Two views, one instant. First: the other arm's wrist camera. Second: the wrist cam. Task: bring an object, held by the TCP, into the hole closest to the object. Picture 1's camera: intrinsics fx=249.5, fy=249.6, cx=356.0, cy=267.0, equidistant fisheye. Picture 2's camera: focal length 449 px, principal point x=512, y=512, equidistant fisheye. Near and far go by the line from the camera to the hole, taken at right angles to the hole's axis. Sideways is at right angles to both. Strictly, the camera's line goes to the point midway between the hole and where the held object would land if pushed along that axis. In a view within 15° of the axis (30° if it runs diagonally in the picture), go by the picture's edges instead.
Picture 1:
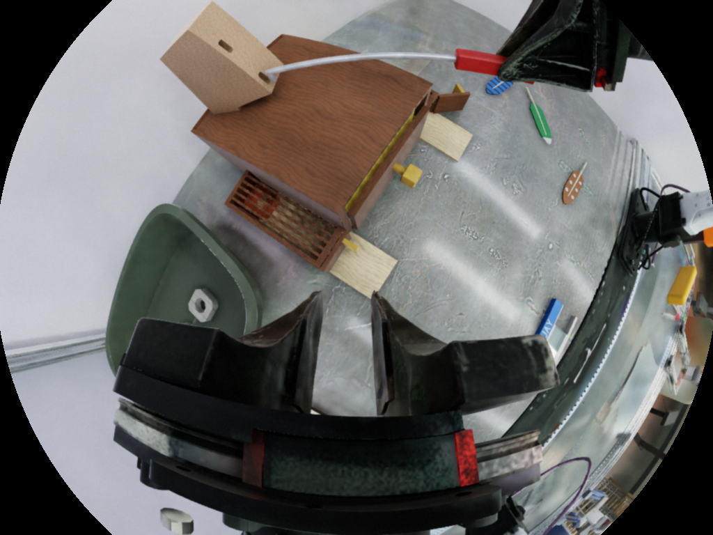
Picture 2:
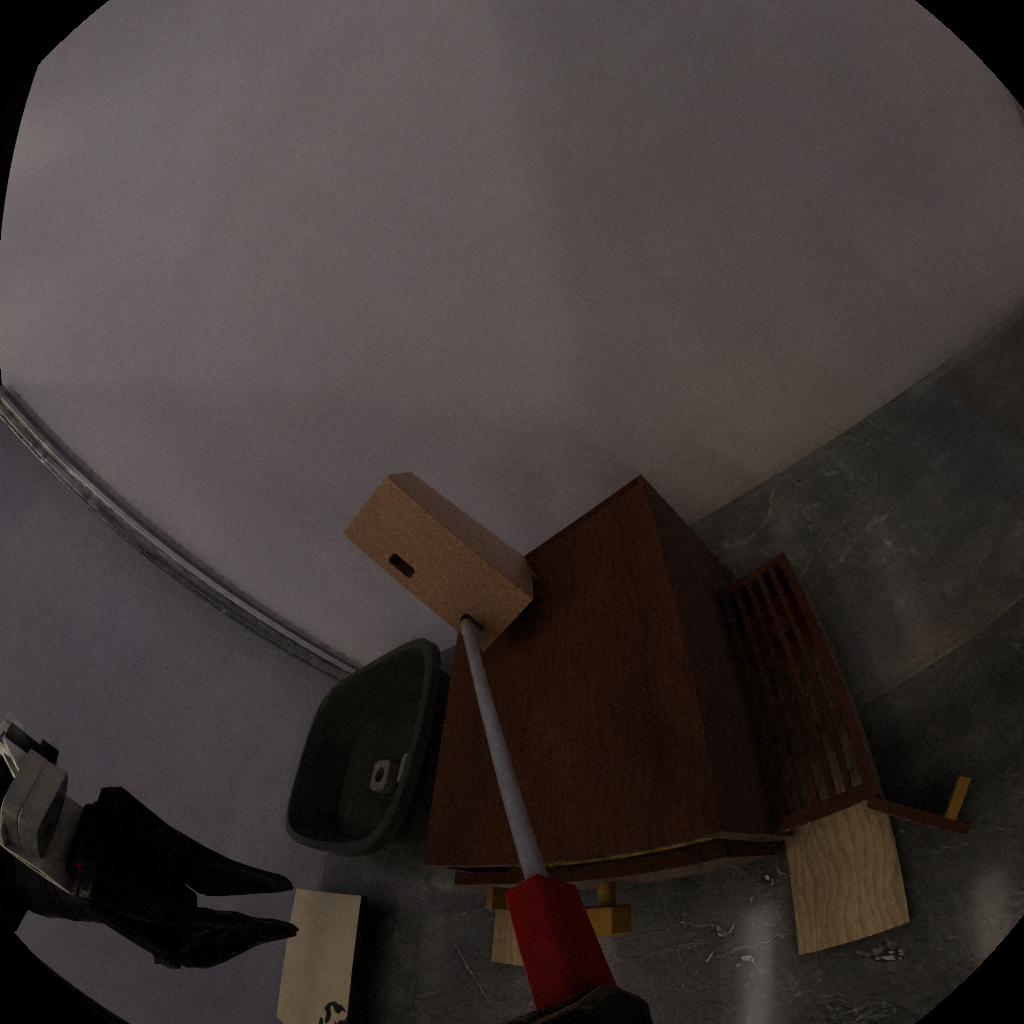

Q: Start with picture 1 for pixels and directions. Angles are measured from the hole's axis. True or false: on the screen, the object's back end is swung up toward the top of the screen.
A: False
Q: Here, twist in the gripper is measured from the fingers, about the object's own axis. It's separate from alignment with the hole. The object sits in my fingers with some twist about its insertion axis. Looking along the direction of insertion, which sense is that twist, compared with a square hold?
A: Clockwise
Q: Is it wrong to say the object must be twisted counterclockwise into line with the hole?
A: No
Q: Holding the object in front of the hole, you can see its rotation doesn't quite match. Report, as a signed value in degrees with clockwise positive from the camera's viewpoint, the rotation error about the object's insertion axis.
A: +5 degrees
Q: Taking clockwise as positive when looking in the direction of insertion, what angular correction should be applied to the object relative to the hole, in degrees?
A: -5°
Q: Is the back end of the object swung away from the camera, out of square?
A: Yes
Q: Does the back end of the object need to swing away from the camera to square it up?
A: No
